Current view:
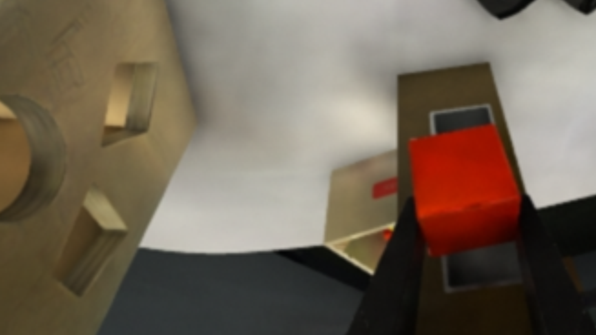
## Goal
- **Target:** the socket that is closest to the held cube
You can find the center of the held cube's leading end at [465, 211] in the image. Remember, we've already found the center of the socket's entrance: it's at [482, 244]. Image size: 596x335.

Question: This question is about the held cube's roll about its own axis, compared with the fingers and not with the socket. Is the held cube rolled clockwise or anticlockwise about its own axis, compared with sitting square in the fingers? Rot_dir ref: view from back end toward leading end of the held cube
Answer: anticlockwise
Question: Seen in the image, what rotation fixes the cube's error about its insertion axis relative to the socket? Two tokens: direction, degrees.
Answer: clockwise 4.1
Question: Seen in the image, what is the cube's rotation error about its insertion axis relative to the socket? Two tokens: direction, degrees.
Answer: anticlockwise 4.1
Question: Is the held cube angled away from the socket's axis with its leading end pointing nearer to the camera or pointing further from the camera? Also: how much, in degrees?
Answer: 0.2 degrees nearer
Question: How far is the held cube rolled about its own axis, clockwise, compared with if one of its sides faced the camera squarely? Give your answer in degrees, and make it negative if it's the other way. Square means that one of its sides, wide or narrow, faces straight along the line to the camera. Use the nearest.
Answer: -4.8
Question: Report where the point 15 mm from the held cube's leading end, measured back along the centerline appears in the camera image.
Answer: [462, 189]
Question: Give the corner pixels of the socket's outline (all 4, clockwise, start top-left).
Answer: [442, 215], [511, 206], [528, 277], [448, 287]
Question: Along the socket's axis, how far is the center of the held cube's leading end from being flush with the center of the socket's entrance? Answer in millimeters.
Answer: 31 mm
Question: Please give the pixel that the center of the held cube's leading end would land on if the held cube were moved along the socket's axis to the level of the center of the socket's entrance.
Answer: [470, 246]
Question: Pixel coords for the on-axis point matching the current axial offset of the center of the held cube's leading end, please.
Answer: [479, 208]
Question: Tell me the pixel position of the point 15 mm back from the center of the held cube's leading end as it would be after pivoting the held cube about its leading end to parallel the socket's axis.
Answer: [462, 189]
